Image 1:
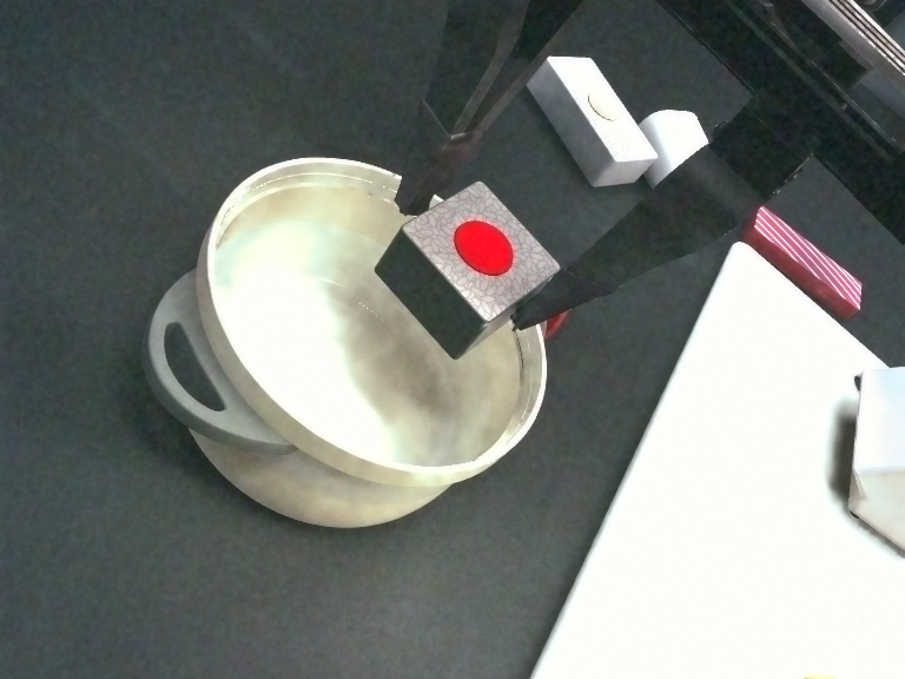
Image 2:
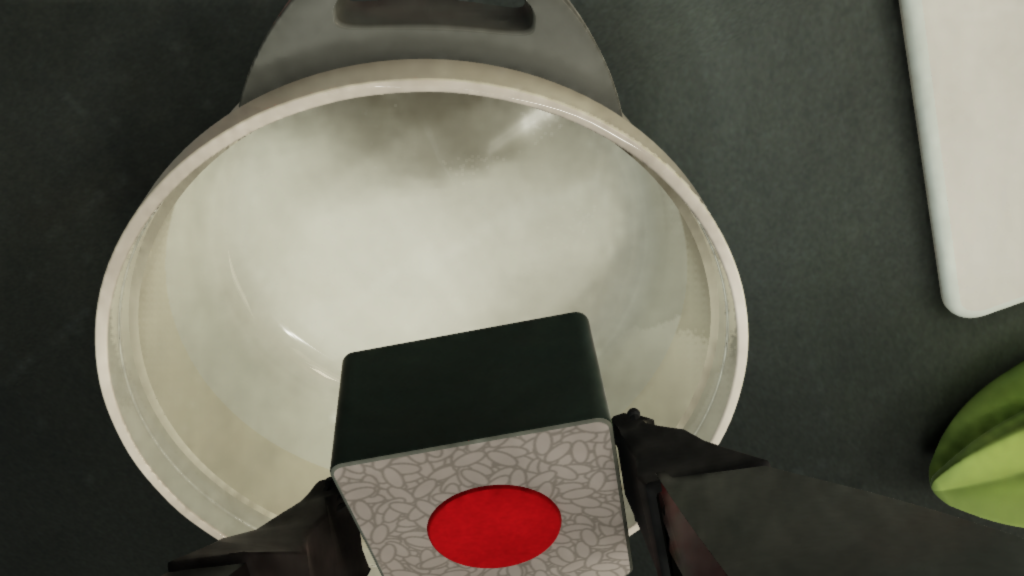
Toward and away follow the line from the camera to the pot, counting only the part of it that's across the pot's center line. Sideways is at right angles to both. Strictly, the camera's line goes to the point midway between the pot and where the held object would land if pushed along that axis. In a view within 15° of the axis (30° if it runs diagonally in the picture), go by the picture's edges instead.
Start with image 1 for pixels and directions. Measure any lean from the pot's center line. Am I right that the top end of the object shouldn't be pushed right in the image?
No
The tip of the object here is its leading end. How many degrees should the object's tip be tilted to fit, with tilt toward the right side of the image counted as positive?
-2°
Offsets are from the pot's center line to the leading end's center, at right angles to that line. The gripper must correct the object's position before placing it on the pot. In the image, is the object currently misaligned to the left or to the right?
To the right
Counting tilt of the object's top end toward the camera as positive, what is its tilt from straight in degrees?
6°
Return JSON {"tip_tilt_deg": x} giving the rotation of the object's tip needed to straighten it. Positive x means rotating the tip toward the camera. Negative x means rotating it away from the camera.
{"tip_tilt_deg": 6}
